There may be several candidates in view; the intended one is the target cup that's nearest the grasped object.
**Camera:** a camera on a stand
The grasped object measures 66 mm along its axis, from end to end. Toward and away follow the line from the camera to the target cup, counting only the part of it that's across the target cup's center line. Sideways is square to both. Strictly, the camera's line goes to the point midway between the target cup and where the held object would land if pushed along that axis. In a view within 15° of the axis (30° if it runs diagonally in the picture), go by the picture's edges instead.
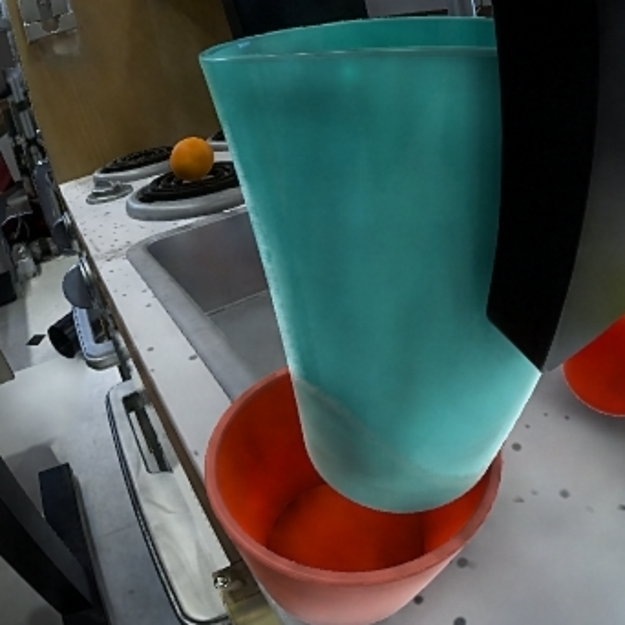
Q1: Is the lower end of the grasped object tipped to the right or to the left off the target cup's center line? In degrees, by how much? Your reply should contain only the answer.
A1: left, 1°

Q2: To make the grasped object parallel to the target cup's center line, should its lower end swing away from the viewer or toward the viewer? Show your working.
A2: If it were straight, the grasped object would be seen about 44° from end-on
It's seen about 38° from end-on
Its tail end leans 44 - 38 = 6° toward the viewer, so its lower end points away from the viewer
Final answer: toward

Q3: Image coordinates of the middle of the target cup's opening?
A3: (354,443)

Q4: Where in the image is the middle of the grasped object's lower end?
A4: (401,426)

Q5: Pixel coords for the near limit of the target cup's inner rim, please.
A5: (329,570)

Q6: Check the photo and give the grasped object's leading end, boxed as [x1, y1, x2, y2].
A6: [304, 357, 495, 516]

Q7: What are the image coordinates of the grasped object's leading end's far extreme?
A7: (403,357)

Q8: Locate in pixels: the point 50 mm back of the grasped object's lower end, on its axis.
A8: (423,157)

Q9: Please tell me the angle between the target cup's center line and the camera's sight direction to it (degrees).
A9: 42°

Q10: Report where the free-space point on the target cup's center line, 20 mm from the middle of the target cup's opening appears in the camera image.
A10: (357,361)

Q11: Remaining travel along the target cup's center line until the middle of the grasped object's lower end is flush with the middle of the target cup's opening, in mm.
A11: 3.8 mm

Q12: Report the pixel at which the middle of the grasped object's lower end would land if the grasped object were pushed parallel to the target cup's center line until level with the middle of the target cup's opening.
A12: (399,440)
